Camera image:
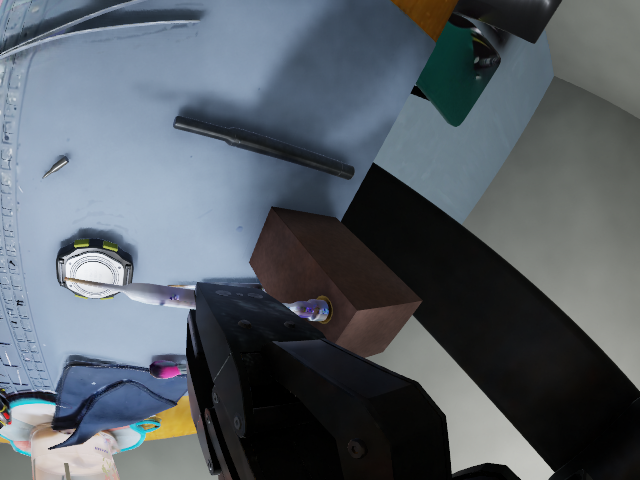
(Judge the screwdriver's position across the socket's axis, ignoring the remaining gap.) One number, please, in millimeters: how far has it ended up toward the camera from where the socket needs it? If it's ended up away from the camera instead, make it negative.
+2.0 mm
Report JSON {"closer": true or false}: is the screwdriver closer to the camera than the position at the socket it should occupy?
{"closer": true}
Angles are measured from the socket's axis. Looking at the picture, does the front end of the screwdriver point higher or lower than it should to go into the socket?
lower
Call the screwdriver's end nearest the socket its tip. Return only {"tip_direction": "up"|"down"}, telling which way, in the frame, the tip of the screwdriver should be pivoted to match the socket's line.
{"tip_direction": "up"}
